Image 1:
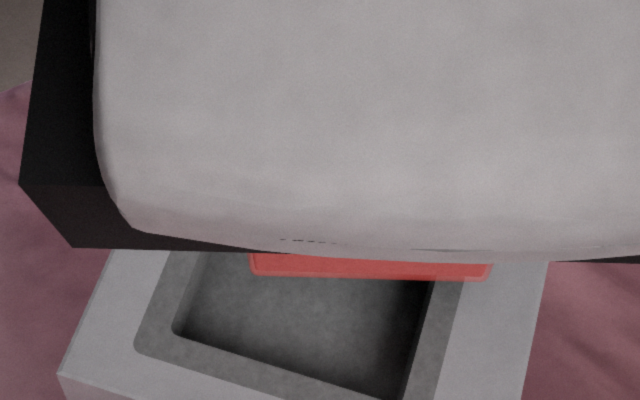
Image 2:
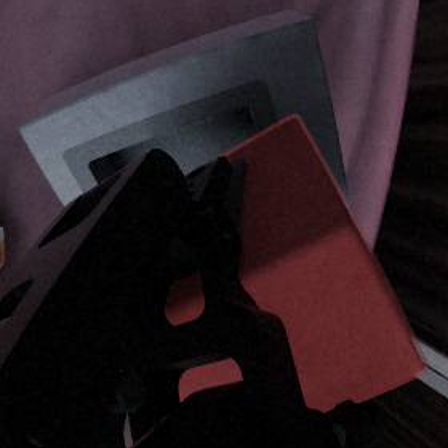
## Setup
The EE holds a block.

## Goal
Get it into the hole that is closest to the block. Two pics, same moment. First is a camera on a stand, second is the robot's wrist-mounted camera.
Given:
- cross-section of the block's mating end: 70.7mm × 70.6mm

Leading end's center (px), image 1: (371, 174)
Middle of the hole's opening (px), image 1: (319, 263)
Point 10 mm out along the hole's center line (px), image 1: (322, 249)
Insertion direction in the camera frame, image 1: [-0.09, 0.47, 0.88]
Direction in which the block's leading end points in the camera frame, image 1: [0.01, 0.44, 0.90]
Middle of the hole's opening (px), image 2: (195, 203)
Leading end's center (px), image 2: (260, 223)
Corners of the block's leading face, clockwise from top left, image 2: (140, 201), (296, 109), (368, 240), (234, 306)
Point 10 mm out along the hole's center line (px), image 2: (195, 217)
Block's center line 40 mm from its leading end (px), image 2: (269, 292)
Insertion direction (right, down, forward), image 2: [-0.15, -0.50, 0.85]
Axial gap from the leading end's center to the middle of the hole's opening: 18.5 mm
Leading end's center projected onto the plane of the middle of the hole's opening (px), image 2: (254, 198)
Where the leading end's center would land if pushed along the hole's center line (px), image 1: (363, 202)
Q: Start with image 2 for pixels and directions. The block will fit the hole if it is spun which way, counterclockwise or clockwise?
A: clockwise
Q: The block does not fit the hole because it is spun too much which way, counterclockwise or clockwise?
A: counterclockwise
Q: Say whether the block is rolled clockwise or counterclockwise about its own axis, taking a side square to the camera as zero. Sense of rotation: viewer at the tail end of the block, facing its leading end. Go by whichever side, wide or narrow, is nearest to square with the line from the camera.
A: Counterclockwise
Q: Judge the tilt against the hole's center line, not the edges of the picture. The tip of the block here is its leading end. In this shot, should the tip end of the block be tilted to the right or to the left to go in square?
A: It should be tilted to the left.
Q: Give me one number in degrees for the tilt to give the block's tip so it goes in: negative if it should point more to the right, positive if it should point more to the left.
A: +5°
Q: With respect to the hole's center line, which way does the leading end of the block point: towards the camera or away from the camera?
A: Away
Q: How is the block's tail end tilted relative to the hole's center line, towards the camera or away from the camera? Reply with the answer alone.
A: Towards
